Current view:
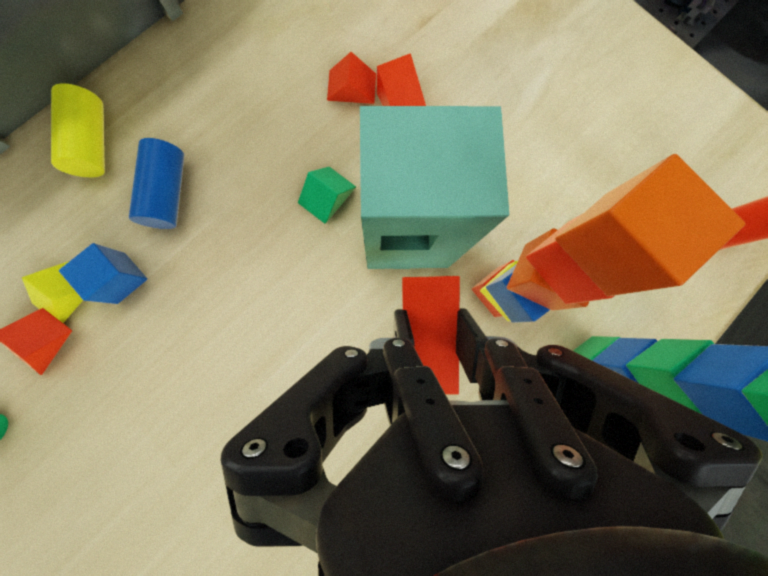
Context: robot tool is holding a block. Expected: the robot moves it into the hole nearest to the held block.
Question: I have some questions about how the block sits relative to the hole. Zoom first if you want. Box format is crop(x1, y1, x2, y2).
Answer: crop(340, 200, 550, 410)
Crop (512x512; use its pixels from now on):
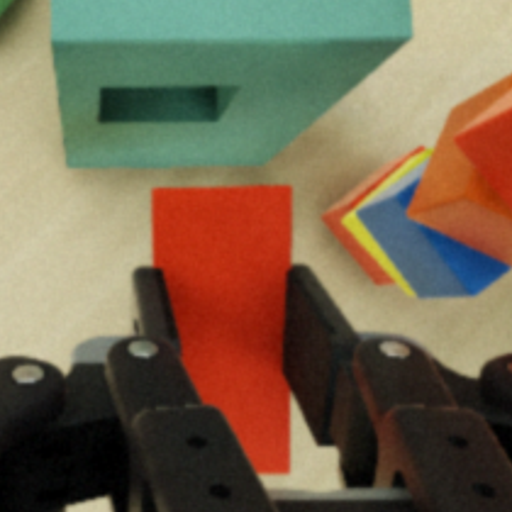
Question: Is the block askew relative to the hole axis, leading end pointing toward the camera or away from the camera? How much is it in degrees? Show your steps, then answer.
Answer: If it were straight, the block would be seen about 82° from end-on
It's seen about 71° from end-on
Its rear end leans 82 - 71 = 11° toward the camera, so its leading end points away from the camera
Answer: Away, 11°
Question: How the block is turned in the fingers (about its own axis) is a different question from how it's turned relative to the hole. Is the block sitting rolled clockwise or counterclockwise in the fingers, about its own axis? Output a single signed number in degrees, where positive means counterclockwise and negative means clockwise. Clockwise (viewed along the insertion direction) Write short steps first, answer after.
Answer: Across its leading end, its midline runs from (151, 209) to (281, 207)
Square in the fingers, that would run from (151, 207) to (279, 209)
So it's rolled about 5° counterclockwise
Answer: 5
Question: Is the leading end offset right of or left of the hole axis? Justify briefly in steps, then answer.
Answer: Leading end at (216, 208), hole at (164, 106)
Gap along the axis ≈ 24.8 mm
Pushed straight in, it lands at (211, 102)
Its miss has a component of 47.7 px right
Scale that way ≈ 4.32 px/mm
Offset = 47.7 / 4.32 = 11.0 mm
Answer: Right
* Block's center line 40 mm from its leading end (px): (224, 388)
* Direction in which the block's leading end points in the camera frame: [0.00, -0.95, 0.32]
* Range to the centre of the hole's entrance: 18.1 cm
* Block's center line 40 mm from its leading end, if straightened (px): (223, 388)
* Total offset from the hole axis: 11.1 mm
